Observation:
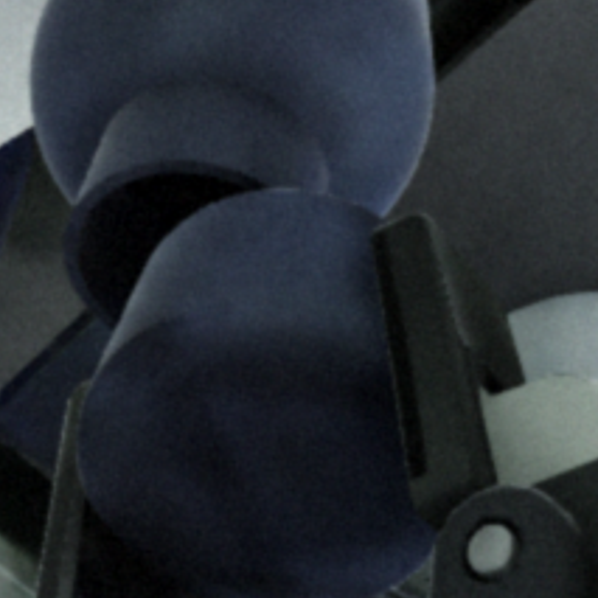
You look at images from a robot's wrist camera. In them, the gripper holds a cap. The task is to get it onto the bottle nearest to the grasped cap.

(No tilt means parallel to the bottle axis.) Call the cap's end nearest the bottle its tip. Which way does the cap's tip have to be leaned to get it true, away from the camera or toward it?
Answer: Toward

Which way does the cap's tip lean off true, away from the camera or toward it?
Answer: Away

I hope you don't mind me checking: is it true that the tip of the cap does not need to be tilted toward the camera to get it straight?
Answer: No

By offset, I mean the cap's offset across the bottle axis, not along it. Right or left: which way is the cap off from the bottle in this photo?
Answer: It's off to the right.

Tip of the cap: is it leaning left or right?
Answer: Right.

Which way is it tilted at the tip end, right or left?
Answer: right

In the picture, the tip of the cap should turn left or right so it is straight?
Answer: left
